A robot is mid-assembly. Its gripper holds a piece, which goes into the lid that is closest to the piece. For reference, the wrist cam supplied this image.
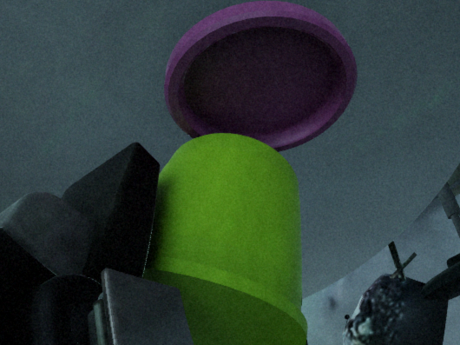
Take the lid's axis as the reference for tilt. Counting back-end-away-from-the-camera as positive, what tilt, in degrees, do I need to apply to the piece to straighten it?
16 degrees
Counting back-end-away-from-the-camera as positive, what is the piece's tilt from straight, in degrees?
-16 degrees
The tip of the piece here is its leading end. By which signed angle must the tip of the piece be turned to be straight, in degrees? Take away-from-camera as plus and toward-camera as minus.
-16°
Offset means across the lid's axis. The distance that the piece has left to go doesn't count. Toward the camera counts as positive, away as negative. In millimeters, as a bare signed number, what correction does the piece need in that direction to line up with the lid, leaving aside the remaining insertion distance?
23.3
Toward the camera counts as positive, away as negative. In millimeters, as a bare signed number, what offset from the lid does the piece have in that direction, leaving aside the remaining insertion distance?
-23.3
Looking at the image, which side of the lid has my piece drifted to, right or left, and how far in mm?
Left, 12.8 mm
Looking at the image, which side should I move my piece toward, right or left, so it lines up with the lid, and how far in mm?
Right, 12.8 mm
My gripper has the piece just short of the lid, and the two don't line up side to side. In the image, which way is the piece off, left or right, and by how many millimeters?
Left, 12.8 mm
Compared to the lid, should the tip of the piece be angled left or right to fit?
Left.
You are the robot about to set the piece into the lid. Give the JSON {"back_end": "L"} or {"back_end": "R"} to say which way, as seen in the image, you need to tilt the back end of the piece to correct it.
{"back_end": "R"}
